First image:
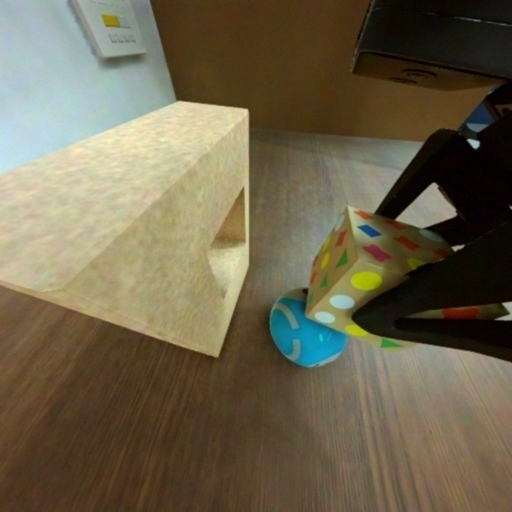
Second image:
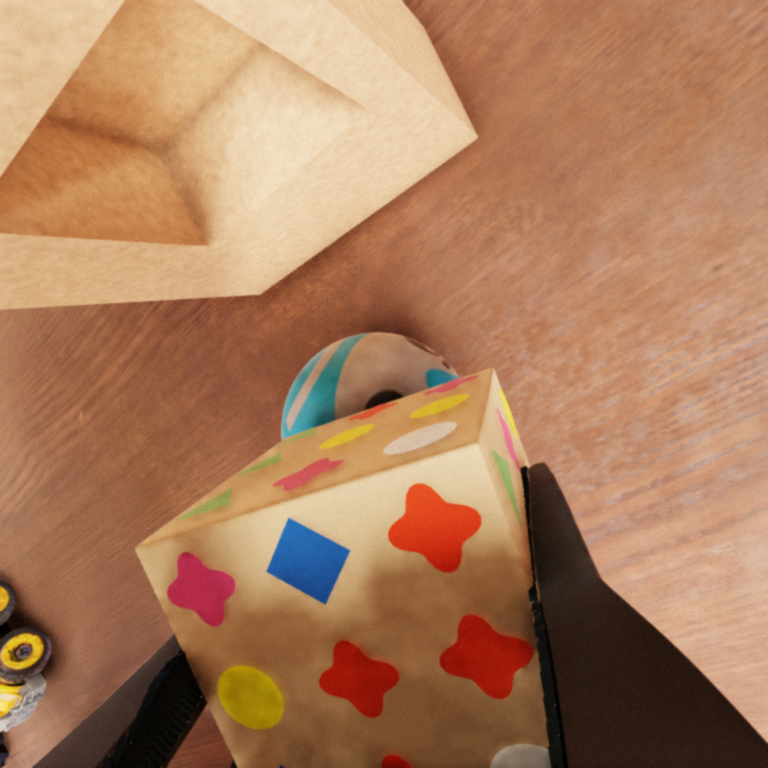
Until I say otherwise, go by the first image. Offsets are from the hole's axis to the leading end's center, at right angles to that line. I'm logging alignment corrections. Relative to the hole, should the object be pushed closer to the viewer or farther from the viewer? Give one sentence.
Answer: It should be pushed closer to the viewer.

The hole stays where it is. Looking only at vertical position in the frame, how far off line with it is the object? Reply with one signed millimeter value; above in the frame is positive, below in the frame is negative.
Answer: +4 mm

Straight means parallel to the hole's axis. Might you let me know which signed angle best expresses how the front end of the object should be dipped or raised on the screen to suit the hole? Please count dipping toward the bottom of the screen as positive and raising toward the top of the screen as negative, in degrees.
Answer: +8°

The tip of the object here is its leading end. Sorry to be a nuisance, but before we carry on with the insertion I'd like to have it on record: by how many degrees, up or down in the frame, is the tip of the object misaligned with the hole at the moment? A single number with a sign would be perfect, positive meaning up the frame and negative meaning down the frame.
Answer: +8°

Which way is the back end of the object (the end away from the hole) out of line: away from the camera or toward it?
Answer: Toward it

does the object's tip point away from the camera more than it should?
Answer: yes
